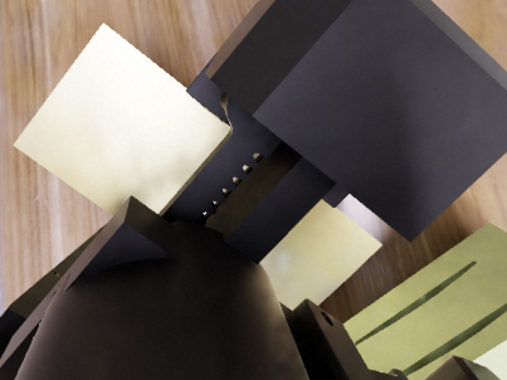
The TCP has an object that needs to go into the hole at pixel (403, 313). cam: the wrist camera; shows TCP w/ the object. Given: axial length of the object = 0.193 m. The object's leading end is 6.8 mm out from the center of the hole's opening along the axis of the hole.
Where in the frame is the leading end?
(331,292)

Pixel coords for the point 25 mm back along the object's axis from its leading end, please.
(299,269)

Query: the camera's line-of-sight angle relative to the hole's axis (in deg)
40

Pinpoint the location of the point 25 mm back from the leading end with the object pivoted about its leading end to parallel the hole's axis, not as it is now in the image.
(303,263)

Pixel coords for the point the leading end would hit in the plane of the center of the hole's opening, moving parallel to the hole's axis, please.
(339,300)

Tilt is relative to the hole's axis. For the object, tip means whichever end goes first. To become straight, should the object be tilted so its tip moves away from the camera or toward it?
It should be tilted so its tip moves toward the camera.

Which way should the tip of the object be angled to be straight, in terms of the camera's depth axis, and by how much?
Toward the camera, 2°

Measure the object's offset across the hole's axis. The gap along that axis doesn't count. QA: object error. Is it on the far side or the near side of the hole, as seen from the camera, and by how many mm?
Far side, 29 mm

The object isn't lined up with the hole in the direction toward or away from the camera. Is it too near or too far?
Too far
